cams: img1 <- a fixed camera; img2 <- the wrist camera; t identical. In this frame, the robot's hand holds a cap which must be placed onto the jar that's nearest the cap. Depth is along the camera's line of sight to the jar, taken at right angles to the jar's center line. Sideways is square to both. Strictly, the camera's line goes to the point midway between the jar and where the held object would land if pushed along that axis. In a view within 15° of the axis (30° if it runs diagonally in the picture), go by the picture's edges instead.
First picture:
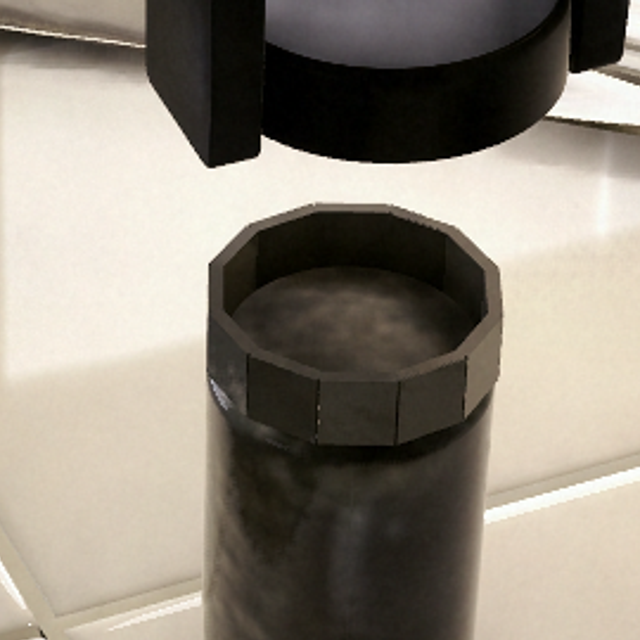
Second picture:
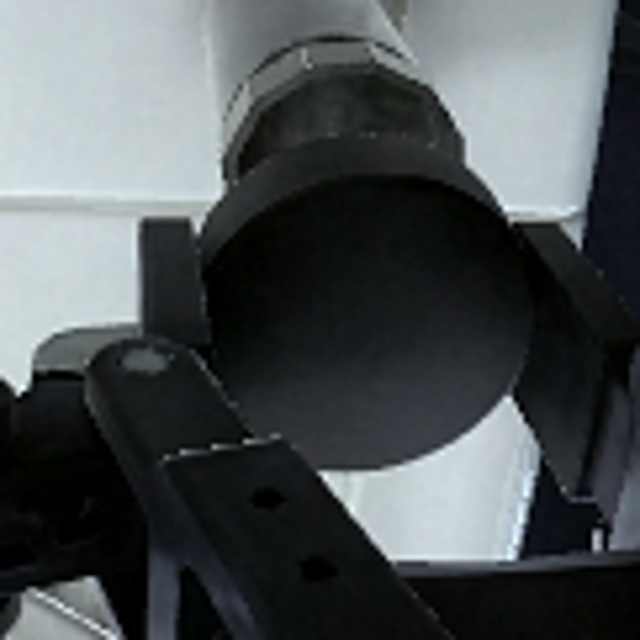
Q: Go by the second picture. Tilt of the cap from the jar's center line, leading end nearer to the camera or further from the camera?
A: nearer
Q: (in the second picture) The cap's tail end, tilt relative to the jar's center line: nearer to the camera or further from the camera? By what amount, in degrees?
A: further, 4.0°
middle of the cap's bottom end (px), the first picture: x=388, y=68
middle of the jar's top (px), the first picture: x=354, y=288
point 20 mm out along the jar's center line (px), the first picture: x=361, y=164
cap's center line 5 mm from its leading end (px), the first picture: x=388, y=34
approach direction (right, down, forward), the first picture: [-0.04, 0.77, 0.64]
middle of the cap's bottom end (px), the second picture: x=351, y=285
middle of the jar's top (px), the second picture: x=346, y=179
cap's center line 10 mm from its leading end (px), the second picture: x=363, y=326
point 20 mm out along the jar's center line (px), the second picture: x=365, y=234
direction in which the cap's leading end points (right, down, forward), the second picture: [0.00, -0.46, 0.89]
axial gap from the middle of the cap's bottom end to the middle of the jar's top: 33 mm
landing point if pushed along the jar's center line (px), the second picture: x=321, y=187
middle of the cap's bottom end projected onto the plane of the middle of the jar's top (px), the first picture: x=376, y=275
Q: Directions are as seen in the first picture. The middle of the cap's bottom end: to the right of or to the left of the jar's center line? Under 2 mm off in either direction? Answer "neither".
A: right
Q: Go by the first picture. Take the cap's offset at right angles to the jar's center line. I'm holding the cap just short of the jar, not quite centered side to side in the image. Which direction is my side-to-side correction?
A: Leftward.
